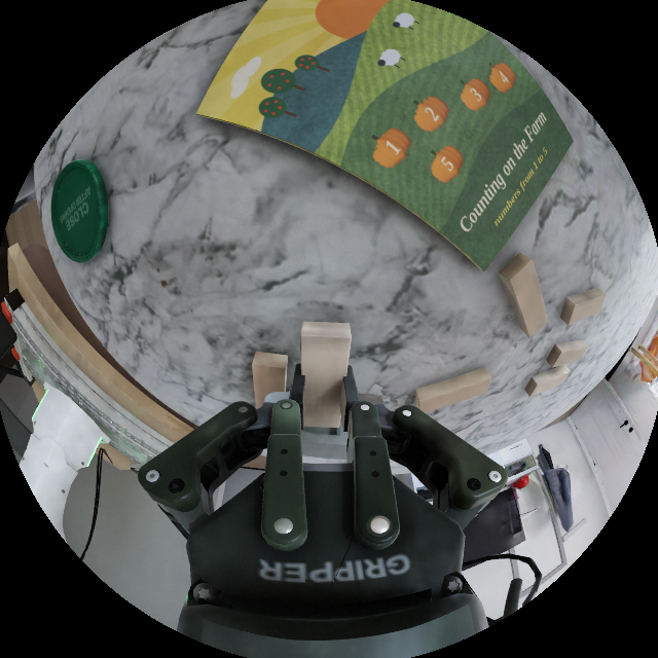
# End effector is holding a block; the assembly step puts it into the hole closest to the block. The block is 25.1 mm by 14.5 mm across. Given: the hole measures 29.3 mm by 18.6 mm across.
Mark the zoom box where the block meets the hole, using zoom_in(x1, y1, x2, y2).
zoom_in(210, 290, 400, 480)
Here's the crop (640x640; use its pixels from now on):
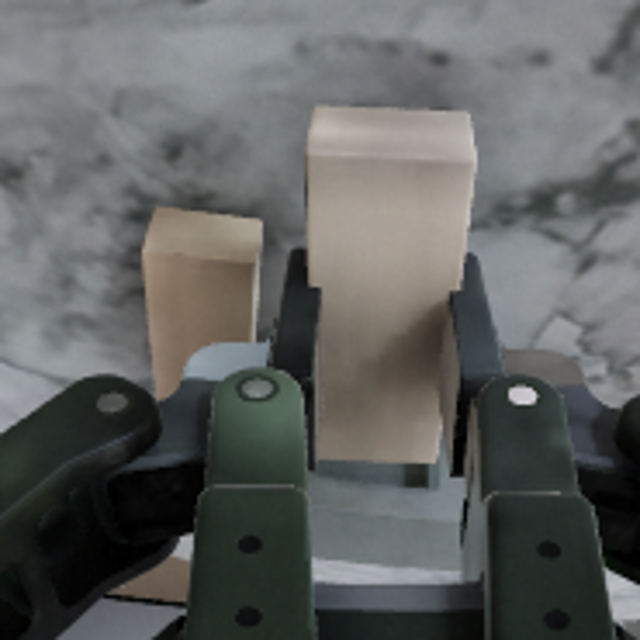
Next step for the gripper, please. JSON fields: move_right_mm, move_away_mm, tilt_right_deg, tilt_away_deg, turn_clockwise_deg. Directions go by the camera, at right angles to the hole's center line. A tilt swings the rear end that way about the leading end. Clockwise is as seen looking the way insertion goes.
{"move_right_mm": 1.4, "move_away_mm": 6.7, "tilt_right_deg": 9, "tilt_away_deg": -3, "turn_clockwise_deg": 1}
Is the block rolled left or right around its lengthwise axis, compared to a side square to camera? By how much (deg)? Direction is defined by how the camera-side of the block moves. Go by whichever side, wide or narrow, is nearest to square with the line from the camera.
right, 0.9°
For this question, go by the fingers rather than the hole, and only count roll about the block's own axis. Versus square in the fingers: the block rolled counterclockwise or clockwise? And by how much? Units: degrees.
clockwise, 1.6°
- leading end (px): [376, 436]
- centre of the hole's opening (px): [378, 449]
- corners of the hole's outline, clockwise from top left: [319, 409], [439, 424], [440, 490], [312, 476]
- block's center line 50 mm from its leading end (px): [385, 258]
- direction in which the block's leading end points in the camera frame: [-0.05, 0.86, 0.51]
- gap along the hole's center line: 16 mm
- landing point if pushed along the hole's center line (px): [365, 471]
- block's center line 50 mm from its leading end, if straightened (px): [424, 280]
